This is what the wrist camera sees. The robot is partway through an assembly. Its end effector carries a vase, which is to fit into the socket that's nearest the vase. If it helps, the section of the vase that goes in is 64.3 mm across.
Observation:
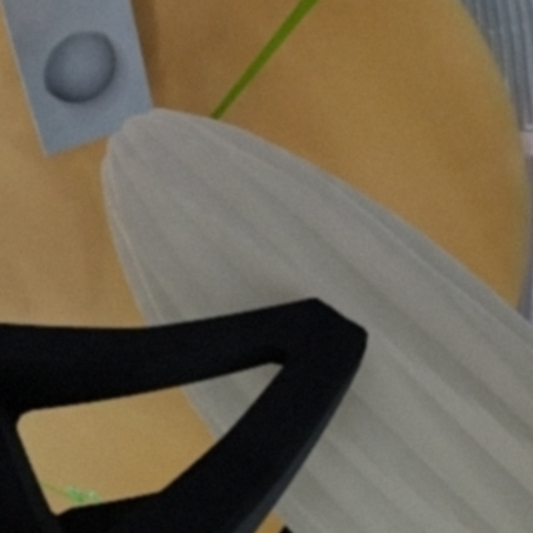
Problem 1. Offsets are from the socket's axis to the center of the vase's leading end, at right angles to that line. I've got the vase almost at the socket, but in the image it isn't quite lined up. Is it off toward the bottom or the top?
bottom
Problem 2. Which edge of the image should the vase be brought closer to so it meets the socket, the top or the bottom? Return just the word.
top
